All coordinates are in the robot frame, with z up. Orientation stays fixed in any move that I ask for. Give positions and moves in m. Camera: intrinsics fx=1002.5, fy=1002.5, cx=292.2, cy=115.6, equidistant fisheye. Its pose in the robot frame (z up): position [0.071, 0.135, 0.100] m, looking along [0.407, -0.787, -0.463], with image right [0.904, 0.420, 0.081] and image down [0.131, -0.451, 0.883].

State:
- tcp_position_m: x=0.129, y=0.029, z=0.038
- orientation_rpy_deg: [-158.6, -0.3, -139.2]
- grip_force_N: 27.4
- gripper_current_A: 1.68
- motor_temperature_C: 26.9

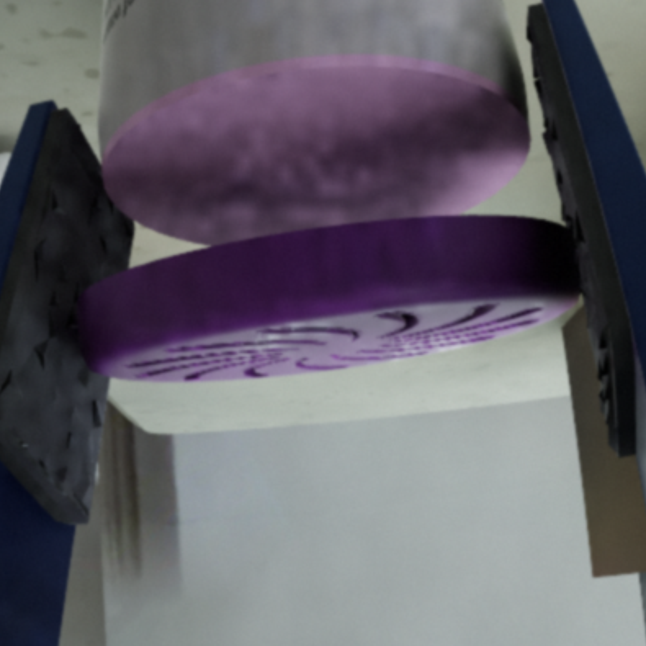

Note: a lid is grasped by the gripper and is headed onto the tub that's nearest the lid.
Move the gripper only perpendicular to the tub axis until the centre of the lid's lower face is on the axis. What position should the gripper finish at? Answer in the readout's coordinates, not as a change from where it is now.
x=0.130, y=0.029, z=0.038

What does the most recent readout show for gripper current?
1.68 A
